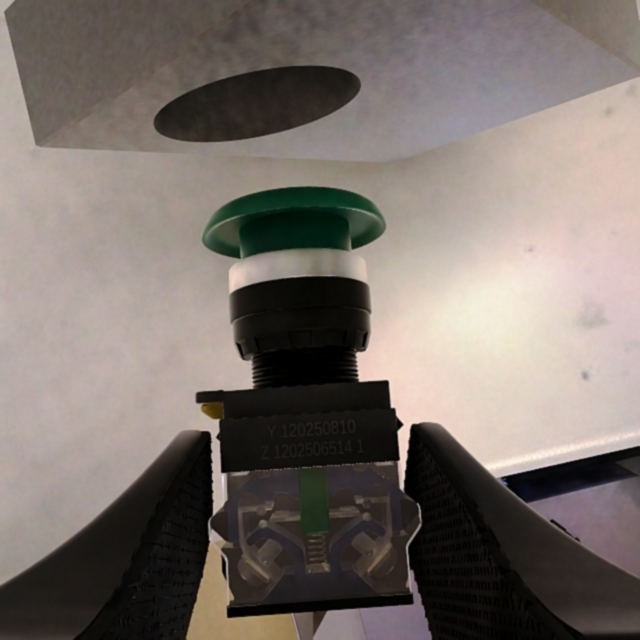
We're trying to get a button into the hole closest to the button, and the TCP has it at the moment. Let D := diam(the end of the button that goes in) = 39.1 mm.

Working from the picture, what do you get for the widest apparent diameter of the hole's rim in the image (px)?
211 px
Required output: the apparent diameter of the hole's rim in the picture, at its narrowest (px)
65 px
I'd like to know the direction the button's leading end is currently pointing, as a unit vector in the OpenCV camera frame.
[-0.07, -0.98, 0.16]
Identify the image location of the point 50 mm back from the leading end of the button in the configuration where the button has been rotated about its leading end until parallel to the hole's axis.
[343, 436]
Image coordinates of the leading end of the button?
[295, 211]
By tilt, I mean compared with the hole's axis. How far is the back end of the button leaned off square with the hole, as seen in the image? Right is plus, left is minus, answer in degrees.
-8°
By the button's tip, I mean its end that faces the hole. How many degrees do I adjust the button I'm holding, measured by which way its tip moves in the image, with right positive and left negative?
-8°
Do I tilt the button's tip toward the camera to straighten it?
Yes.
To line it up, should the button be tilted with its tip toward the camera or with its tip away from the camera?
Tilt it 12° with its tip toward the camera.
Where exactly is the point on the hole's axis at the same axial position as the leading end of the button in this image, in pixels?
[281, 212]
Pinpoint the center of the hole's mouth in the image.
[258, 109]
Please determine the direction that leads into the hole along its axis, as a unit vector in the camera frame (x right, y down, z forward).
[-0.21, -0.98, -0.06]
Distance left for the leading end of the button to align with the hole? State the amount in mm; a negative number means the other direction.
+2.9
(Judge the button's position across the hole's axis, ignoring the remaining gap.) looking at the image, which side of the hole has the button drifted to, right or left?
right
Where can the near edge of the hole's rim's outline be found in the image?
[249, 72]
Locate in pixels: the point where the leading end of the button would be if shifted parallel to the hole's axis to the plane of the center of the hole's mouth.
[273, 109]
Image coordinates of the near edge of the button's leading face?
[292, 179]
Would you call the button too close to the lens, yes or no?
No
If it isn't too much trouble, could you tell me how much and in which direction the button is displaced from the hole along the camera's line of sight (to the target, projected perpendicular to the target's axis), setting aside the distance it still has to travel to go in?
2.5 mm away from the camera
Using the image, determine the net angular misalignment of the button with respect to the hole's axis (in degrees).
15°
